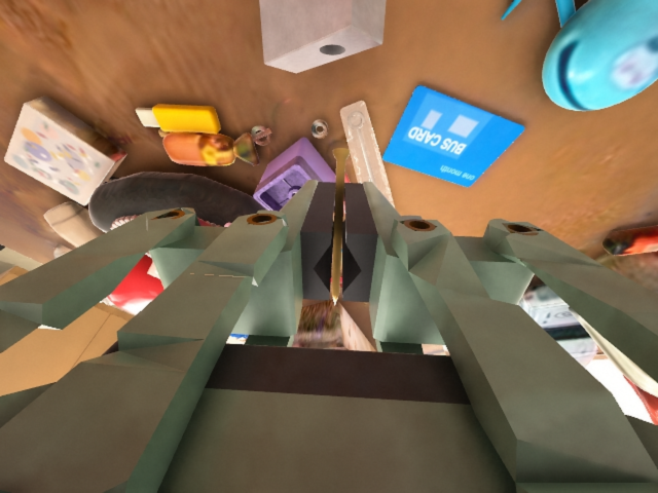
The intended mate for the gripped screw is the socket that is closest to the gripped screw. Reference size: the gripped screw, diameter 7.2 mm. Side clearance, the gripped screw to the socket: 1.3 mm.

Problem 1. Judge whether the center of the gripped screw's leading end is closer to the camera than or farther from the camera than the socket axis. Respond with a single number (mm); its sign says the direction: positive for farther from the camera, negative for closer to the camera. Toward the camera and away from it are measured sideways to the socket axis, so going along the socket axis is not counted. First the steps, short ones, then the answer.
Leading end at (341, 150), socket at (332, 50)
Gap along the axis ≈ 35.1 mm
Pushed straight in, it lands at (344, 46)
Its miss has a component of 3.4 px closer to the camera
Scale that way ≈ 1.09 px/mm
Offset = 3.4 / 1.09 = 3.1 mm
=> -3.1
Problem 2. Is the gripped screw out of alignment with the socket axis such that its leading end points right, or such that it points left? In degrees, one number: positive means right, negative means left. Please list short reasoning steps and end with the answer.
Leading end at (341, 150)
50 mm back along its center line: (336, 266)
If it were straight, that would be at (338, 258)
The difference has a component of 2.0 px left
At about 2.11 px/mm, that's 2.0 / 2.11 = 0.9 mm
Its rear end leans asin(0.9 / 50) = 1° that way, so its leading end points right
=> +1
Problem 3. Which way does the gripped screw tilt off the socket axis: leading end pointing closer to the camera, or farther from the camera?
farther
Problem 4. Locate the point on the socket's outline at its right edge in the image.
(345, 50)
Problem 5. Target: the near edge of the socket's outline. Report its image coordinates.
(332, 44)
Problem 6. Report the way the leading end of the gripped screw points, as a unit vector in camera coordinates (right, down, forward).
[0.04, -0.99, -0.11]
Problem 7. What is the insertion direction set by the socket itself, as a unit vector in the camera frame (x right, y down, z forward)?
[0.01, -0.93, -0.38]
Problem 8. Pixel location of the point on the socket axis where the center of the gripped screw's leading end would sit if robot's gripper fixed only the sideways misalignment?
(331, 150)
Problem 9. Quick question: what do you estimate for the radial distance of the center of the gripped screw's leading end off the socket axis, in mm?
5.4
